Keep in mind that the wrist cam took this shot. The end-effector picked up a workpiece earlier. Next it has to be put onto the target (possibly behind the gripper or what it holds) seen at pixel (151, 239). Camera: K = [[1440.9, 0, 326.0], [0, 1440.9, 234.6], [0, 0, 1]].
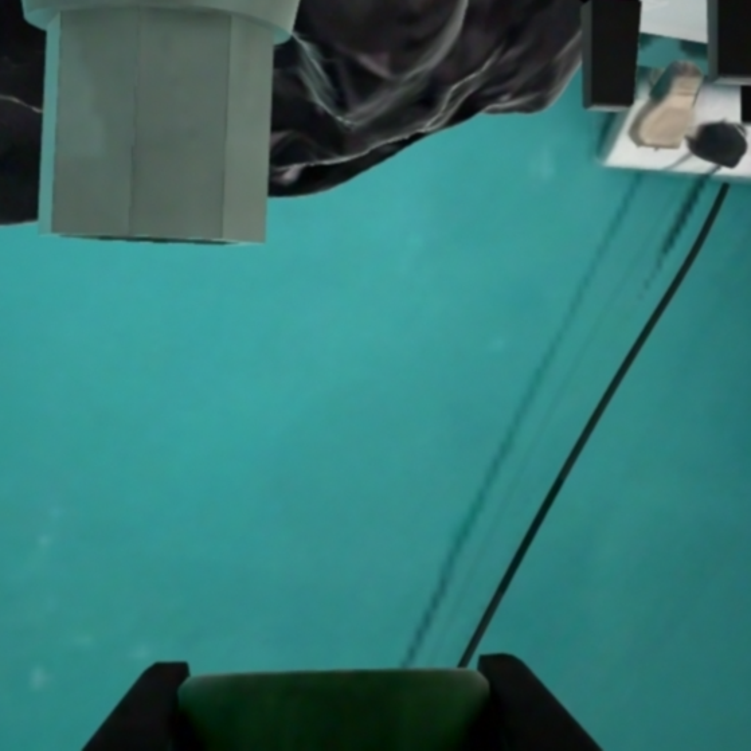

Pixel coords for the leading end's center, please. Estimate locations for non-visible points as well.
[332, 671]
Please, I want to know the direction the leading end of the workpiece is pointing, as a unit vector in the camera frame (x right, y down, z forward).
[-0.02, -0.95, 0.30]
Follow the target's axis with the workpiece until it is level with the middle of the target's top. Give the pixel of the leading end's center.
[349, 244]
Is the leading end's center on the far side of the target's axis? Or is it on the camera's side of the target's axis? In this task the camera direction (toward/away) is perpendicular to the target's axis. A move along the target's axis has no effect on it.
Camera's side
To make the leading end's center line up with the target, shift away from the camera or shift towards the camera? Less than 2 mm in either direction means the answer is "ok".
Away
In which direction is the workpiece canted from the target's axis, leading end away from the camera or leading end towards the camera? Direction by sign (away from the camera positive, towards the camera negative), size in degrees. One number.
15
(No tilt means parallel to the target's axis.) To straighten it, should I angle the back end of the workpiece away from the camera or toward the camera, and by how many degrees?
Away from the camera, 15 degrees
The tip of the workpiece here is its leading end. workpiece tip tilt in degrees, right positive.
-3
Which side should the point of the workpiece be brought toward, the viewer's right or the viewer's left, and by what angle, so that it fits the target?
The viewer's right, 3°
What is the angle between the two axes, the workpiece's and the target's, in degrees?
16 degrees
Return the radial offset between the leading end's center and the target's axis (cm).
1.72 cm
